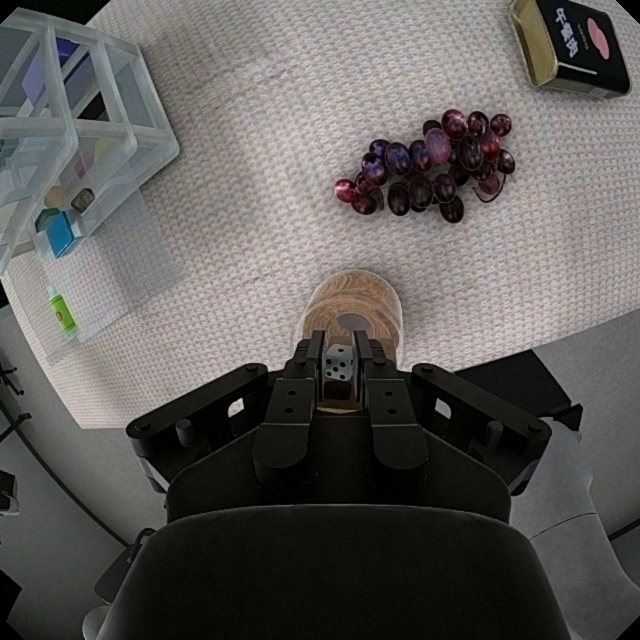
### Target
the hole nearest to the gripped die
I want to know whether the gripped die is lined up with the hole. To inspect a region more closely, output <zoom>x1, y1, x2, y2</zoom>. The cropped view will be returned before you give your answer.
<zoom>290, 330, 390, 430</zoom>
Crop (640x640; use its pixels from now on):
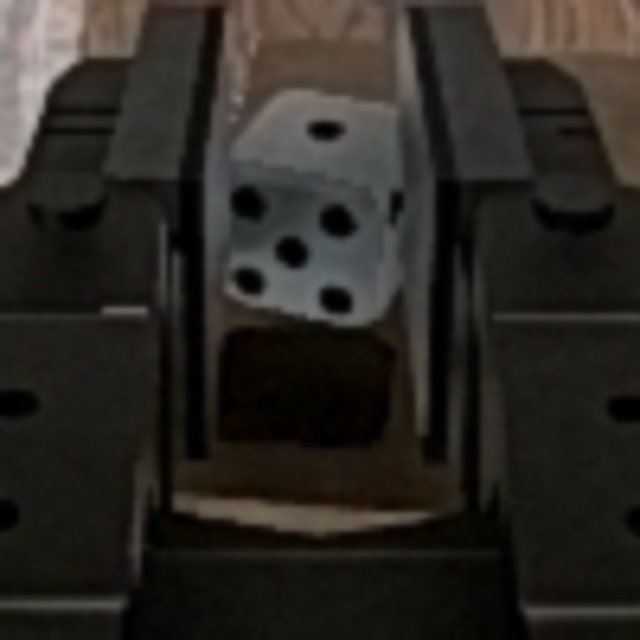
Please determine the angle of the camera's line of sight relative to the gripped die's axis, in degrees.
55
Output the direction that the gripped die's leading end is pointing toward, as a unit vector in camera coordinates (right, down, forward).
[0.02, 0.91, 0.42]
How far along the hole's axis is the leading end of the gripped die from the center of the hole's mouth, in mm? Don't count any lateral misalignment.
4.5 mm
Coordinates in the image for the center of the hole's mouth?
(298,385)
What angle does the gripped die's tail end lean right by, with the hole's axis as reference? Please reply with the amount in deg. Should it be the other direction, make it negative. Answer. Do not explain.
0
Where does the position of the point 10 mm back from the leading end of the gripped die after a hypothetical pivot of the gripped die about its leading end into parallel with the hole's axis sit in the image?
(324,182)
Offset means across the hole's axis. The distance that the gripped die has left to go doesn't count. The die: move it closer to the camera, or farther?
Closer
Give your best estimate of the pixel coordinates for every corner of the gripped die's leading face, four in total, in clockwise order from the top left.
(278,220), (427,252), (373,343), (215,306)
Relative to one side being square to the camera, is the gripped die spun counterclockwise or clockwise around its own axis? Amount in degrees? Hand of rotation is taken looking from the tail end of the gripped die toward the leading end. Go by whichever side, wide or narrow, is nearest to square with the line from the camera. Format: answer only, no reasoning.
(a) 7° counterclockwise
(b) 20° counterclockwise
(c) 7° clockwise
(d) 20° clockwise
d
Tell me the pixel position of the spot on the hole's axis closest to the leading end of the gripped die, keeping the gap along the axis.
(298,343)
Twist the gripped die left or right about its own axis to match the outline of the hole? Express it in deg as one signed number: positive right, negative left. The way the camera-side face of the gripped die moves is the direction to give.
+14
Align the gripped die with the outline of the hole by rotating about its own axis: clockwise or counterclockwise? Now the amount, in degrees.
14° counterclockwise
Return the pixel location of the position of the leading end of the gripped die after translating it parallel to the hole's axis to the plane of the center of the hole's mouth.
(323,320)
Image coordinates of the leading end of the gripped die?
(323,279)
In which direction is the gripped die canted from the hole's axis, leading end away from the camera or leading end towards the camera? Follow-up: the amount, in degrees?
1° away
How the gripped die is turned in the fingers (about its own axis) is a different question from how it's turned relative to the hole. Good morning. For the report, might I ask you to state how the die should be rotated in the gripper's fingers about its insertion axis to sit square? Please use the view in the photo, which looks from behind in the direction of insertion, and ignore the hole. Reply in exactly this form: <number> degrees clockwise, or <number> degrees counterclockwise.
21 degrees counterclockwise
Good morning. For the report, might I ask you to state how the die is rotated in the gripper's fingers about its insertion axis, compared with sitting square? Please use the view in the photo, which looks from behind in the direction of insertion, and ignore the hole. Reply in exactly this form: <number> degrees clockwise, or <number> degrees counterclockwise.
21 degrees clockwise
